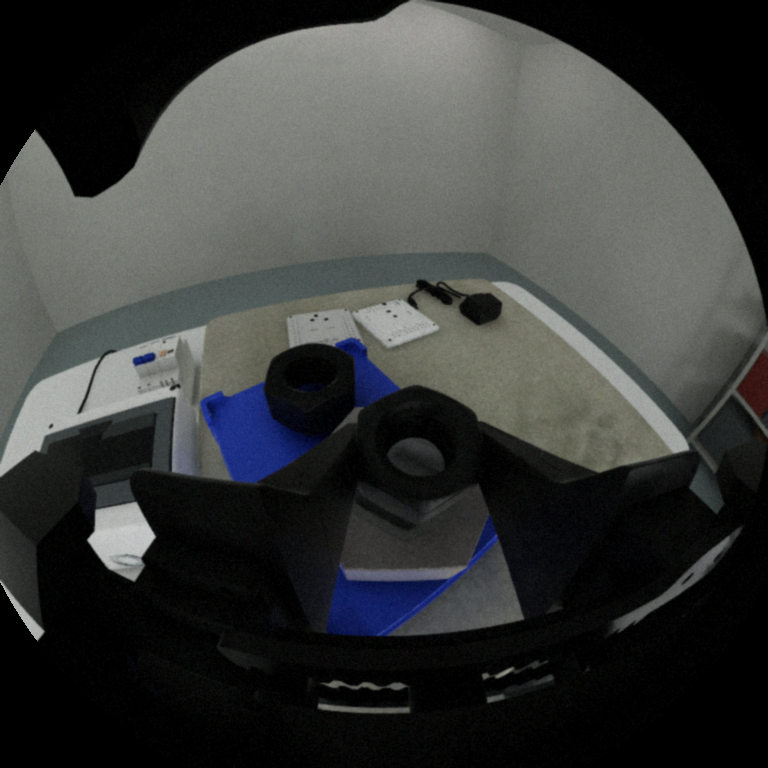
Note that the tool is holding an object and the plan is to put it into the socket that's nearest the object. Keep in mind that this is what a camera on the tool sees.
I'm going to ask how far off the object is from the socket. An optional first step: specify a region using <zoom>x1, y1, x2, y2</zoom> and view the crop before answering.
<zoom>300, 350, 540, 590</zoom>
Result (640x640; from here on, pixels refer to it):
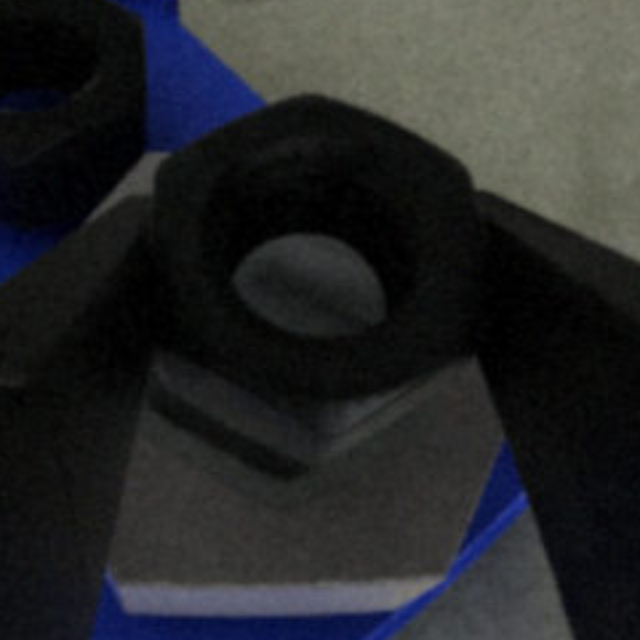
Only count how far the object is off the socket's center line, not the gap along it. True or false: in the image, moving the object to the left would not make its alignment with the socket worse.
True
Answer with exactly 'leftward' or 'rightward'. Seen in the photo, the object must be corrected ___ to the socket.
leftward
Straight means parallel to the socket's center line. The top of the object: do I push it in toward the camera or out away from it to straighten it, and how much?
Out away from the camera, 11 degrees
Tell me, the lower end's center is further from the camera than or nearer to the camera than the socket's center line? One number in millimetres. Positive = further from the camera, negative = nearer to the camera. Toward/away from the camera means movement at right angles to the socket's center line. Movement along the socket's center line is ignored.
-4.4
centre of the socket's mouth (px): (277, 342)
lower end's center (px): (303, 314)
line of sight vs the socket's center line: 29°
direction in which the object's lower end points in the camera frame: [0.00, 0.58, 0.81]
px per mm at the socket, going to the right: 5.8
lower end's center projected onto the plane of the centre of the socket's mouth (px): (285, 368)
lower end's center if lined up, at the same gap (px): (293, 286)
